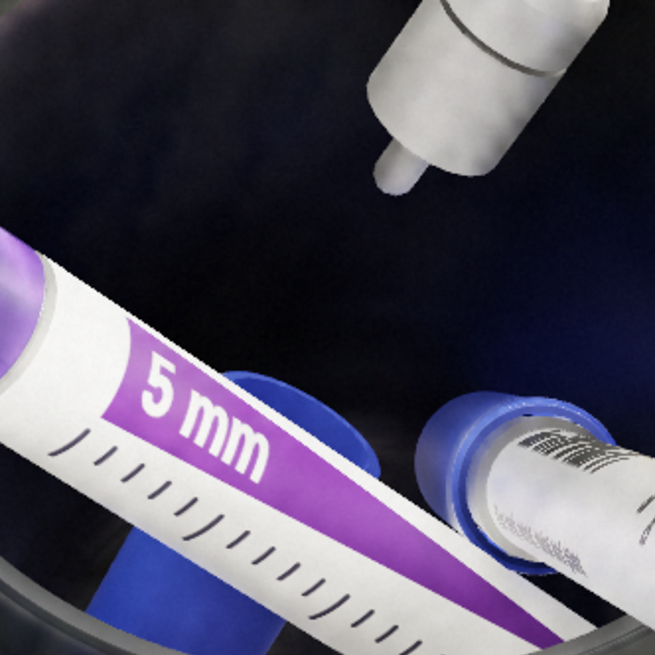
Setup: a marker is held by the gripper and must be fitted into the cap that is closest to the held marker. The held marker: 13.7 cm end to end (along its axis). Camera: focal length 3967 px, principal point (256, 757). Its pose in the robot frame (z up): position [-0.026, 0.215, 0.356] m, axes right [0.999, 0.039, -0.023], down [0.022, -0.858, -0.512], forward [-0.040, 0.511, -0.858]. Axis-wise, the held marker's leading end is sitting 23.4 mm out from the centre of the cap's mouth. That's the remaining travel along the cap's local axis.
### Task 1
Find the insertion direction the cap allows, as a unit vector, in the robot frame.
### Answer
[-0.47, -0.46, -0.75]
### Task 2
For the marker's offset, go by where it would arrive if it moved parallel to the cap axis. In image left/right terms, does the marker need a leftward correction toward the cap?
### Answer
No
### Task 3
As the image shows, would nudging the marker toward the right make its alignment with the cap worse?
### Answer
No
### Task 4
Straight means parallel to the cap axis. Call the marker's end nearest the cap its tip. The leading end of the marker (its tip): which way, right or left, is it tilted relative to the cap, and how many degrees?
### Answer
Left, 5°
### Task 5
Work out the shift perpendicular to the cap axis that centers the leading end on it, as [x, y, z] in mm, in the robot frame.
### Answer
[3.8, 0.2, -2.5]
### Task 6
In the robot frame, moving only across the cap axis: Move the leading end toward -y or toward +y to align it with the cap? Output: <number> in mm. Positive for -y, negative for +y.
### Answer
-0.2
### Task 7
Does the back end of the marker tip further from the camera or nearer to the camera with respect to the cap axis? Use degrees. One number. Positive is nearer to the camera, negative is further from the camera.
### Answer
12
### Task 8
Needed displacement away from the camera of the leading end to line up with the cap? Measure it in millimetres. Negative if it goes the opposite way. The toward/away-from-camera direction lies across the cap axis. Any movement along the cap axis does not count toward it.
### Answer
2.1
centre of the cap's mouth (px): (297, 426)
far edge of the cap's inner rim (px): (312, 400)
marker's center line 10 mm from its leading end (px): (446, 102)
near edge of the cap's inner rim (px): (282, 452)
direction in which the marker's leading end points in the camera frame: [-0.50, 0.63, 0.60]
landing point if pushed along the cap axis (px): (254, 410)
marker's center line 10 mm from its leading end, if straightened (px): (442, 89)
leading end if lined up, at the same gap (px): (428, 206)
